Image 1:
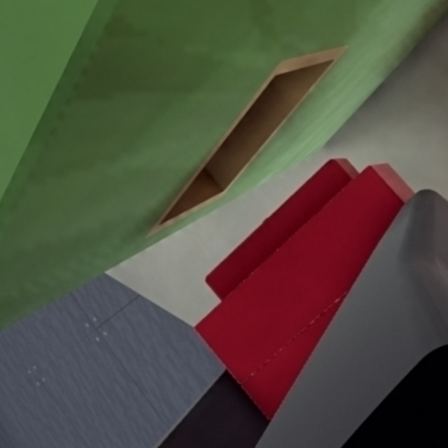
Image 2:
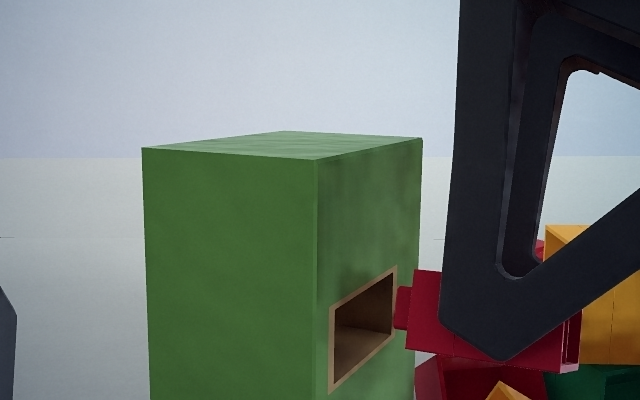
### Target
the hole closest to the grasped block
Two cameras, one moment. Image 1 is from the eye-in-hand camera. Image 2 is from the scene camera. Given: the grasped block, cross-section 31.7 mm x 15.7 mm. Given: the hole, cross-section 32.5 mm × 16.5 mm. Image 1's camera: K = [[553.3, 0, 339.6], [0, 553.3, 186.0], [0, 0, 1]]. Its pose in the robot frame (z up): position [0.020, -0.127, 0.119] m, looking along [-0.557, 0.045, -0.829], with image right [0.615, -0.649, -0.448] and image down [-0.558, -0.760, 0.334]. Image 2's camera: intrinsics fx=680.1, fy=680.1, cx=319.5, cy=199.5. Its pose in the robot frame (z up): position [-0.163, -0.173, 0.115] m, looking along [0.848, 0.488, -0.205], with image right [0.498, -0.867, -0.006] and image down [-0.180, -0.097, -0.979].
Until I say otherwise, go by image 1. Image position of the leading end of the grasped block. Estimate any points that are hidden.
(274, 216)
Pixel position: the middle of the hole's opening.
(244, 144)
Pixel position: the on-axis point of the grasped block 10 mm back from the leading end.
(321, 271)
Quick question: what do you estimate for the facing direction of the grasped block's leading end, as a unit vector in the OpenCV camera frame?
[-0.66, -0.74, 0.10]
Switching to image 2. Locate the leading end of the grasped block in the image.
(413, 310)
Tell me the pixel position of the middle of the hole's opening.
(365, 323)
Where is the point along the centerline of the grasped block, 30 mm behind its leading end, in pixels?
(556, 329)
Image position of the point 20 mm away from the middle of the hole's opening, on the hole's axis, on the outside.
(450, 339)
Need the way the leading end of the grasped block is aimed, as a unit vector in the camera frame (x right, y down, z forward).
[-0.89, -0.05, 0.45]
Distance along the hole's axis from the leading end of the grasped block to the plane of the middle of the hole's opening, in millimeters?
11.4 mm
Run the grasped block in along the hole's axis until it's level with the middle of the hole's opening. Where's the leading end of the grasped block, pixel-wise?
(365, 301)
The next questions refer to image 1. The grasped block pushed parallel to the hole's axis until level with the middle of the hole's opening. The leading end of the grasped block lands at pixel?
(220, 156)
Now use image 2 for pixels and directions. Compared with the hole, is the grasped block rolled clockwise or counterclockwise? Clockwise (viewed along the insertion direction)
Clockwise
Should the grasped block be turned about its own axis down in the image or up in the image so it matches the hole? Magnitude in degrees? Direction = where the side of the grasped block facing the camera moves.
Down, 20 deg
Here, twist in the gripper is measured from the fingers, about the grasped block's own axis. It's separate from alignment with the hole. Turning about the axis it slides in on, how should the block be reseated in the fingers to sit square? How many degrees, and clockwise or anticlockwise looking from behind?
11 degrees anticlockwise
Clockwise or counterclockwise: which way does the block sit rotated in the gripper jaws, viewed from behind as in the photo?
Clockwise
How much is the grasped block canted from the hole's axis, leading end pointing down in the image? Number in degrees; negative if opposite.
2
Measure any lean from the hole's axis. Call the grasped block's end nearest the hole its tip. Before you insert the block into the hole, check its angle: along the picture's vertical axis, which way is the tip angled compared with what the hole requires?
Down
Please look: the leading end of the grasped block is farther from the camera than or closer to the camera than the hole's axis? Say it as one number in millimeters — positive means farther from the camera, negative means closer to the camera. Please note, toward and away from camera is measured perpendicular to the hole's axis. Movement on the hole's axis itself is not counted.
-2.4
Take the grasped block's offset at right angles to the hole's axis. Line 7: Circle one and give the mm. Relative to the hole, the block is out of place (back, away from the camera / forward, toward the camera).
Forward, toward the camera, 2.4 mm
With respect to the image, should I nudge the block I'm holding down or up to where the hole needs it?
down
